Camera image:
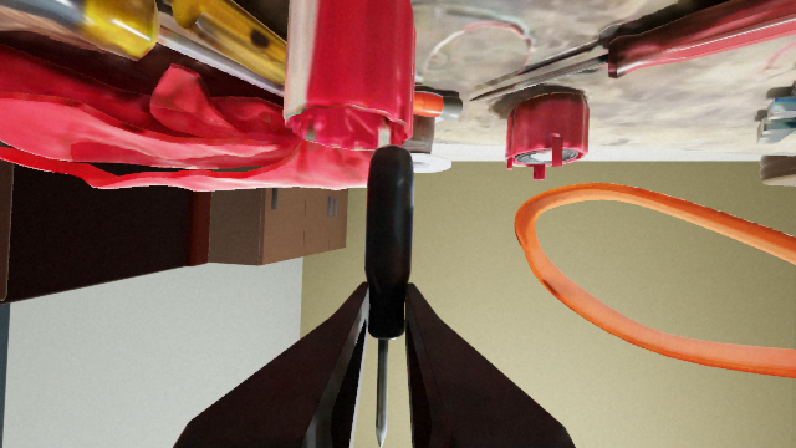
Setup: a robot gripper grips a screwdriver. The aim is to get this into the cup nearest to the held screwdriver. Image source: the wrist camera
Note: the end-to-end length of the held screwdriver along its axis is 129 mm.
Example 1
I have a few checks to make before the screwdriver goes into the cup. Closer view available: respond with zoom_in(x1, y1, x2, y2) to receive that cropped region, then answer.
zoom_in(210, 20, 570, 380)
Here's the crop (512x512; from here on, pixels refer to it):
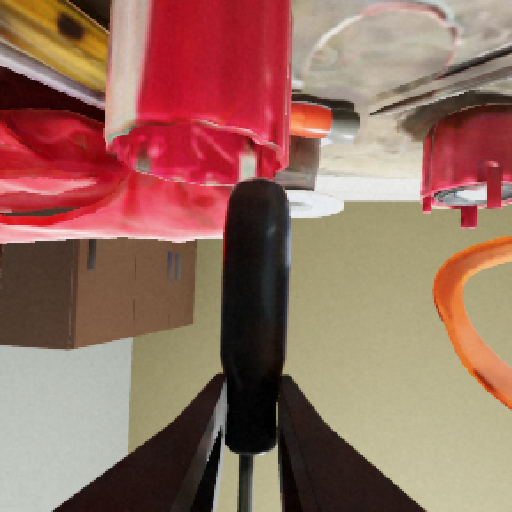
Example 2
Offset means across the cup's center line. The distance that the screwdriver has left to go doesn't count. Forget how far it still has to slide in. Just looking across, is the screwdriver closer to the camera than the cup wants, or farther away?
farther away
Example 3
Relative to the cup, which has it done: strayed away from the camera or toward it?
away
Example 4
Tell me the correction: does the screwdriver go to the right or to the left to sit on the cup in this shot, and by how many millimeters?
To the left, 18 millimeters
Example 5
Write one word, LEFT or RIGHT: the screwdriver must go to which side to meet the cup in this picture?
LEFT
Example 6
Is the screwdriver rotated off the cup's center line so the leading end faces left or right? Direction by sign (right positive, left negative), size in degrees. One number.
0
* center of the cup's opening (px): [200, 160]
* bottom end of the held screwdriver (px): [259, 181]
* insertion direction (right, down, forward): [0.04, -1.00, 0.01]
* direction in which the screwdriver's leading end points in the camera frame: [0.03, -1.00, 0.02]
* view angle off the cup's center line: 71°
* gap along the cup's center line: 3 mm
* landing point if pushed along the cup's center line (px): [259, 172]
